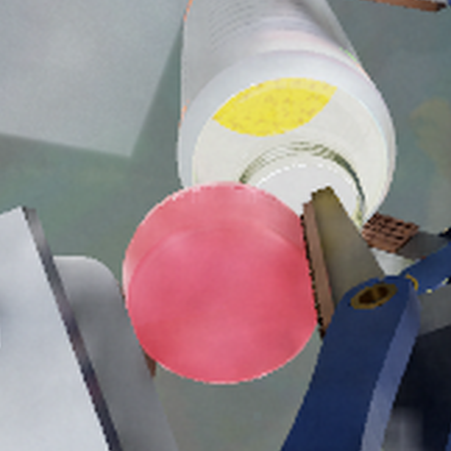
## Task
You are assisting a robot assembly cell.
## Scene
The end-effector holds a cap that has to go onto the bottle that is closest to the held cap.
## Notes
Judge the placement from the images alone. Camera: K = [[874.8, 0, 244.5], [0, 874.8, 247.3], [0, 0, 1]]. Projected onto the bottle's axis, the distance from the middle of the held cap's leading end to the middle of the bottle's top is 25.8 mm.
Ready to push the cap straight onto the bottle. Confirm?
No. Shift the cap 18.6 mm right and 7.0 mm away from the camera. Then slide it straight on.
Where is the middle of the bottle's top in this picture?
(301, 220)
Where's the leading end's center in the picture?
(221, 260)
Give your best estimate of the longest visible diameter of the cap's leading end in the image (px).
181 px
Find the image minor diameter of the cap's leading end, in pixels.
156 px
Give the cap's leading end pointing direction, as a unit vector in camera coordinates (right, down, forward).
[-0.05, -0.49, 0.87]
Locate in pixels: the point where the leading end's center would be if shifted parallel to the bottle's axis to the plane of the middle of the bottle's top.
(218, 205)
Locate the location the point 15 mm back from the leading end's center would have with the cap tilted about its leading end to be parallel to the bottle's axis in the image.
(224, 299)
